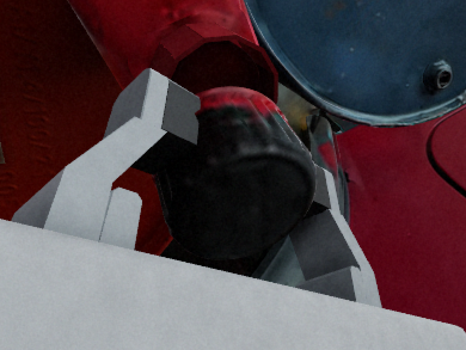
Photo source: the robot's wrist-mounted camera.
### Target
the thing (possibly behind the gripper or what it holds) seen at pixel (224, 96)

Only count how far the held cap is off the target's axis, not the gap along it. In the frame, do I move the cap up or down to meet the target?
up
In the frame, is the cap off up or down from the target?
down
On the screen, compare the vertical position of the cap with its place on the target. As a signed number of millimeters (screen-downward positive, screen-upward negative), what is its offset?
+16.3 mm
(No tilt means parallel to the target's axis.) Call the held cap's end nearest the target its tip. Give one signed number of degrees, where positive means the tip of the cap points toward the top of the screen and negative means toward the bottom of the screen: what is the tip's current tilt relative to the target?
5
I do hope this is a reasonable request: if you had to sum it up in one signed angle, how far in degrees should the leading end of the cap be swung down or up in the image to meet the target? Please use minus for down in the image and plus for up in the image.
-5°
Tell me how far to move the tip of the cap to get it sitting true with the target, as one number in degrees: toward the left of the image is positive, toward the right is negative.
4°
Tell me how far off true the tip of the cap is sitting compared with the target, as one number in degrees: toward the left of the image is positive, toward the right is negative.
-4°
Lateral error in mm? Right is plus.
-3.2 mm
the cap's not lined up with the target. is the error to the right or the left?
to the left
